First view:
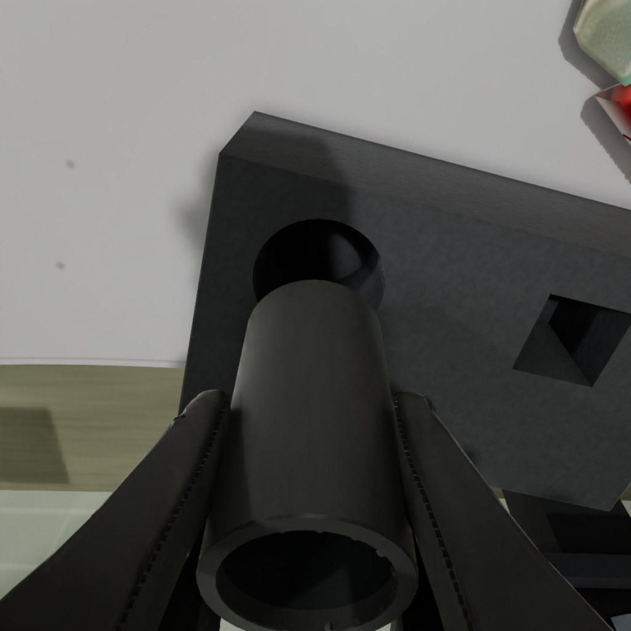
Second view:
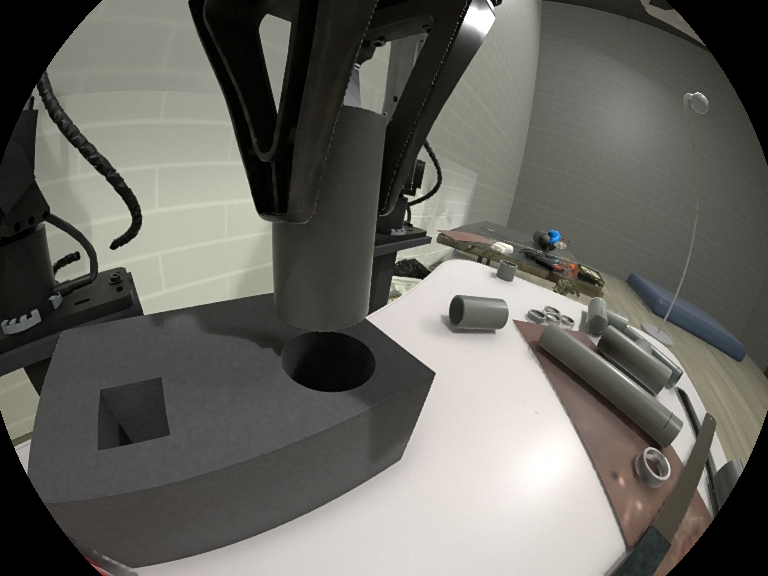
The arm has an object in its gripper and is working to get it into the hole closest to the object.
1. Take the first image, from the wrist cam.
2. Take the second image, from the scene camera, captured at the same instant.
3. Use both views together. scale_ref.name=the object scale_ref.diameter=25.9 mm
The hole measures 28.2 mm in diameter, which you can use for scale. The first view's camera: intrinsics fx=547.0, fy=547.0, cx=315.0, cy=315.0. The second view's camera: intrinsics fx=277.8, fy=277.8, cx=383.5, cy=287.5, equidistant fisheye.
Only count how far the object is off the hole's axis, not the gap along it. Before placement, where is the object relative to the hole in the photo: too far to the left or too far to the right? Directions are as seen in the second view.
It's too far to the left.

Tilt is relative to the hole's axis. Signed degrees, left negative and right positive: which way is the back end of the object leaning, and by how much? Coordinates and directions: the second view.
-3.9°

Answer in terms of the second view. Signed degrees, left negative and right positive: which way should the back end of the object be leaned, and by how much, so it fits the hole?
+3.9°

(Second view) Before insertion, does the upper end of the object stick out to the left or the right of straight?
left

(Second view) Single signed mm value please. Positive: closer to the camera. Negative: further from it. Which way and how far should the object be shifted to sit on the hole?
3.6

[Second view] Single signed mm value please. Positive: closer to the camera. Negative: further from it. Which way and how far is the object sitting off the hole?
-3.6

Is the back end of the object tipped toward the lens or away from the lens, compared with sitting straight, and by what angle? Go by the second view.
Away from the lens, 2.2°

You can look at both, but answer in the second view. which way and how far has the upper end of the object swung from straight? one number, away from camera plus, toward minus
+2.2°

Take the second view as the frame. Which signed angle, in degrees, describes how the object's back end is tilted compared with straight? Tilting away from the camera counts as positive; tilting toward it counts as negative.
+2.2°
